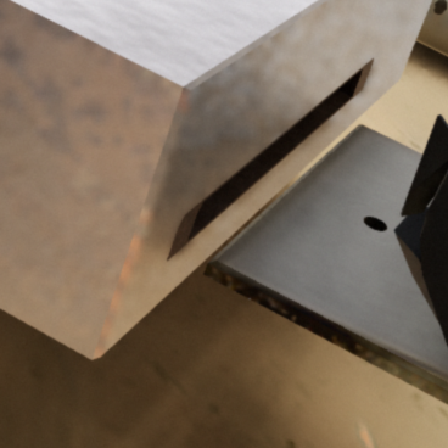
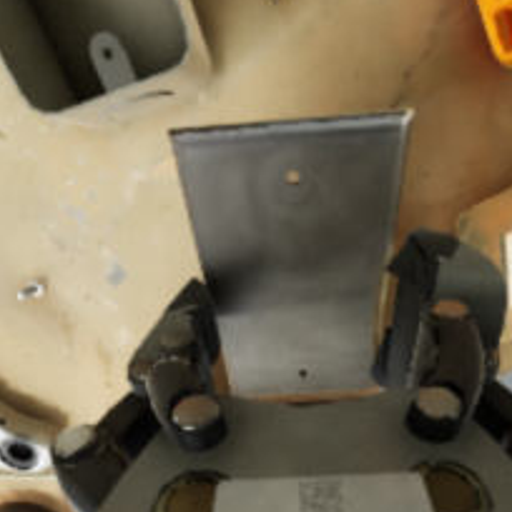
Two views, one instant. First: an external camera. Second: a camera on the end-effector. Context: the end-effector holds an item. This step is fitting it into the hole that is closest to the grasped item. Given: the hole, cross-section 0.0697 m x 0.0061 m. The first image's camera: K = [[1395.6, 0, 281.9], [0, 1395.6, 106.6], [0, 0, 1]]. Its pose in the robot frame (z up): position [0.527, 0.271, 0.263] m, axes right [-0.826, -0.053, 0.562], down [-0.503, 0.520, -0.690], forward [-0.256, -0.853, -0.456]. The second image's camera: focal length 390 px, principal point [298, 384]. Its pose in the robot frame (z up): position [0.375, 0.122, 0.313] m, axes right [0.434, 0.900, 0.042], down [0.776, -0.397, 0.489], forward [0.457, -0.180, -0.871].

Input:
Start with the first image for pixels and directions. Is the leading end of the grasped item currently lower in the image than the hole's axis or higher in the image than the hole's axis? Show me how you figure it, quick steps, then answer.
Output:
Leading end at [291, 187], hole at [287, 142]
Gap along the axis ≈ 3.8 mm
Pushed straight in, it lands at [270, 176]
Its miss has a component of 38.2 px down in the image
Scale that way ≈ 6.31 px/mm
Offset = 38.2 / 6.31 = 6.1 mm
Answer: lower
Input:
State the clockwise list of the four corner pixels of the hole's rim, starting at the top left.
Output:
[200, 204], [363, 67], [352, 96], [187, 241]
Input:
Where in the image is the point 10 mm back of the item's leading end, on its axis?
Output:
[346, 216]
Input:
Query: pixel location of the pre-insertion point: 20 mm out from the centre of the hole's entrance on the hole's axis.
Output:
[399, 199]
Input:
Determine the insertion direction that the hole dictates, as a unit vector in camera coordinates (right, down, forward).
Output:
[-0.87, -0.43, 0.22]
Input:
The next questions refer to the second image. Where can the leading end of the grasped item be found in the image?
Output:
[303, 393]
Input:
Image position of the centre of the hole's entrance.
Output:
[298, 407]
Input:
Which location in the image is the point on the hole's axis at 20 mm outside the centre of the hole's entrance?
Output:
[296, 377]
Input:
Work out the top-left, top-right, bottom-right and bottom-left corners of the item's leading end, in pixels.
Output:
[234, 395], [371, 387], [372, 391], [233, 399]
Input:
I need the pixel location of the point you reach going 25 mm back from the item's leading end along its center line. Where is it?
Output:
[301, 354]
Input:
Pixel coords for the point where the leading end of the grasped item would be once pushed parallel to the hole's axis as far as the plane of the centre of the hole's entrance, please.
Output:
[303, 398]
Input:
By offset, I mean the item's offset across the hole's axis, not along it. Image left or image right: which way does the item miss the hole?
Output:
Image right
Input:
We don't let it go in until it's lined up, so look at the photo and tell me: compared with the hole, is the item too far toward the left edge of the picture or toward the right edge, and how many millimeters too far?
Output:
Toward the right edge, 2.8 mm
